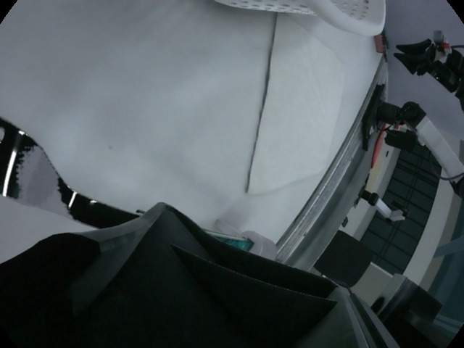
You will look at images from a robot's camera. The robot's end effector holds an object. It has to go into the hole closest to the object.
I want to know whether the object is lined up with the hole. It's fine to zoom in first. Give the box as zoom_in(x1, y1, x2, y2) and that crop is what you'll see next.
zoom_in(190, 210, 290, 310)
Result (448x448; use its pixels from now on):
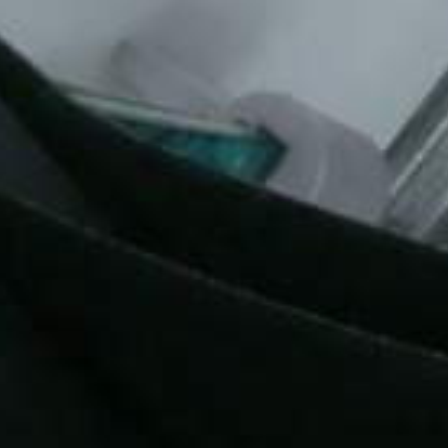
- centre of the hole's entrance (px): (256, 160)
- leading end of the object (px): (247, 155)
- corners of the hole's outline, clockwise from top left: (258, 122), (291, 147), (255, 198), (223, 172)
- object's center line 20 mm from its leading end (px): (205, 150)
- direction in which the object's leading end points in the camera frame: [0.44, 0.37, 0.82]
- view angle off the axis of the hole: 28.0 deg
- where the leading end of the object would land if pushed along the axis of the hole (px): (263, 161)
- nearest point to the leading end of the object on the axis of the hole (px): (240, 154)

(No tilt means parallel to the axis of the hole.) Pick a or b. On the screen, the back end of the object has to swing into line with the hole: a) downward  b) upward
b

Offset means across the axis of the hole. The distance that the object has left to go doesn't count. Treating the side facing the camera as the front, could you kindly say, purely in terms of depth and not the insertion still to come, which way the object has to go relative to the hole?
Toward the back

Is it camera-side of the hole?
Yes.

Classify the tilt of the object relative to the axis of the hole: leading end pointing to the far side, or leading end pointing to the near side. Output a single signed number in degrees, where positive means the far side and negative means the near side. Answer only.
7.1

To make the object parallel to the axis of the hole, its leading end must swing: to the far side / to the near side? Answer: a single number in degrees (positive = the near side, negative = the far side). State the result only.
7.1
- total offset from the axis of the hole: 2 mm
